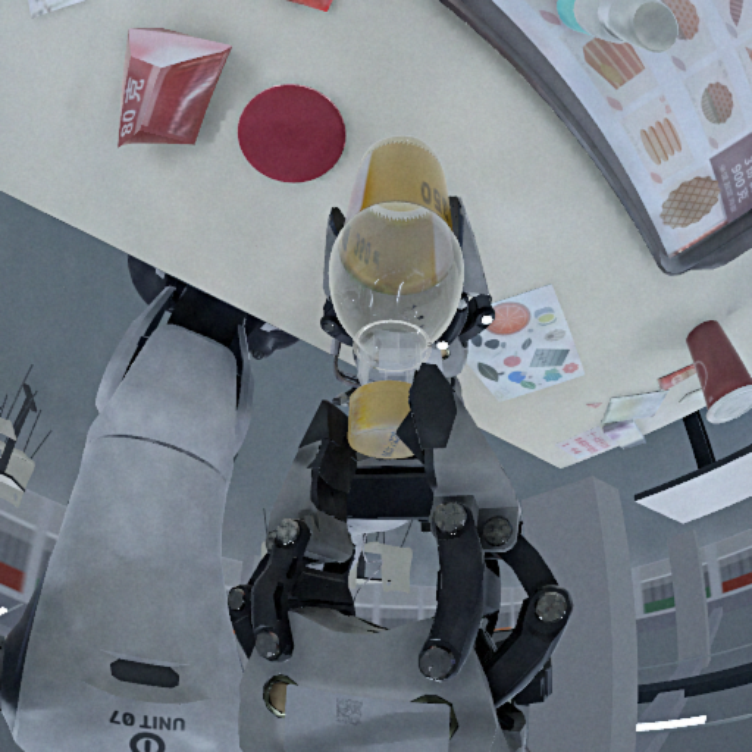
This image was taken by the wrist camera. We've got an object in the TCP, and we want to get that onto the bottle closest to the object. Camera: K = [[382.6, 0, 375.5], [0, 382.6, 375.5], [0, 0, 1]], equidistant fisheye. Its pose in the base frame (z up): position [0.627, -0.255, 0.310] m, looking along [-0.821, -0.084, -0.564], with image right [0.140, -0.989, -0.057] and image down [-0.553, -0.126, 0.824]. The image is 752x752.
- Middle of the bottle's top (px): [390, 382]
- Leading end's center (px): [390, 401]
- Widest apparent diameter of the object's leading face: 80 px
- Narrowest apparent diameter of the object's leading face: 40 px
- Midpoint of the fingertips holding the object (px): [389, 399]
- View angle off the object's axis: 60°

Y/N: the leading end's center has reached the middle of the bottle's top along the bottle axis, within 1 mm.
No
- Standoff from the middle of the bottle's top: 5.4 mm
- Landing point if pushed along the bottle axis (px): [390, 388]
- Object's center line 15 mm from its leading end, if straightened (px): [388, 439]

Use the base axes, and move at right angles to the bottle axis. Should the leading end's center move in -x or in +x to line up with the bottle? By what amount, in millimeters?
+x, 4.2 mm

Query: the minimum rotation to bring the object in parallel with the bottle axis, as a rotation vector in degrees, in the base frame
[-2, 1, 0]

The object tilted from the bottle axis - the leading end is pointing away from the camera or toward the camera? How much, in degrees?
Toward, 1°

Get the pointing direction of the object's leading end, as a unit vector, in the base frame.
[0.01, 0.03, -1.00]

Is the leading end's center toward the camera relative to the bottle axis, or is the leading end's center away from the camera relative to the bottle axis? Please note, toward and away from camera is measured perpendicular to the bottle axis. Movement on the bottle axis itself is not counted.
Away

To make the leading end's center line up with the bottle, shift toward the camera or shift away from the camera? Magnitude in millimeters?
Toward, 4.3 mm

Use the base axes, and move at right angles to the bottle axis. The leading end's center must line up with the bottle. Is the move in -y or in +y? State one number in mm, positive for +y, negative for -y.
0.8
